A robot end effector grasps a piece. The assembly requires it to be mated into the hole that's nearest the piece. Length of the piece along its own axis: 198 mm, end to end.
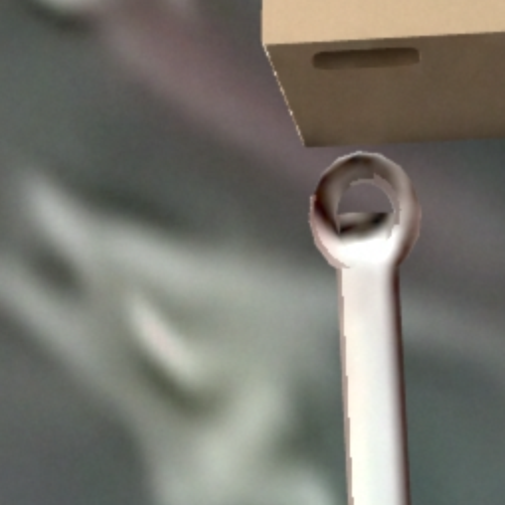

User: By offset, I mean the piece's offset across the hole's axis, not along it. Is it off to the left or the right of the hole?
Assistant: left

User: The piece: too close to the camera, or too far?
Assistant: Too close

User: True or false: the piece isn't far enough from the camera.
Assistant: True

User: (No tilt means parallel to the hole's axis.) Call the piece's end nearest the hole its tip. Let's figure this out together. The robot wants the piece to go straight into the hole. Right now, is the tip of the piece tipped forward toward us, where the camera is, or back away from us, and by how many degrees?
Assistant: Forward toward us, 9 degrees.
